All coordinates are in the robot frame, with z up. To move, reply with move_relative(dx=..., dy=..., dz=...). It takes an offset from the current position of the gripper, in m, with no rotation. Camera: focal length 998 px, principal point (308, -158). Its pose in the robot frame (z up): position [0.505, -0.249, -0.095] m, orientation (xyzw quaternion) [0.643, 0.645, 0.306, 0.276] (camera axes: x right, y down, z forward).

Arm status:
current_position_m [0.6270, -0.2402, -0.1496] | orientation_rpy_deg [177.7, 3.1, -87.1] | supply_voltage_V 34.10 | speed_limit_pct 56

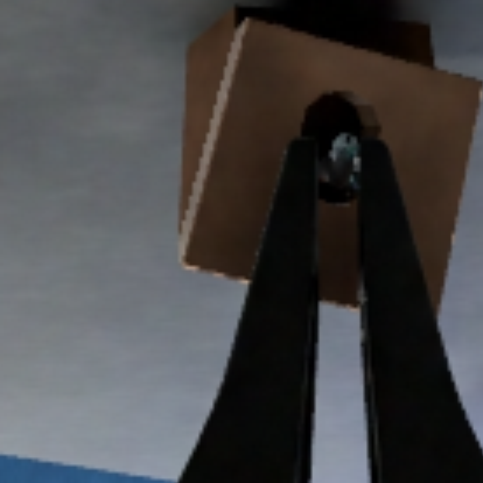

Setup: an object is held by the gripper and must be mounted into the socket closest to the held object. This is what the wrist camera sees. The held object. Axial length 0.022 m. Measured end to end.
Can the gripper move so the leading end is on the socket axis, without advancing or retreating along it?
move_relative(dx=-0.0026, dy=0.0018, dz=-0.0056)
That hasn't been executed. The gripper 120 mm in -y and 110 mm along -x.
move_relative(dx=-0.1100, dy=-0.1200, dz=0.0000)
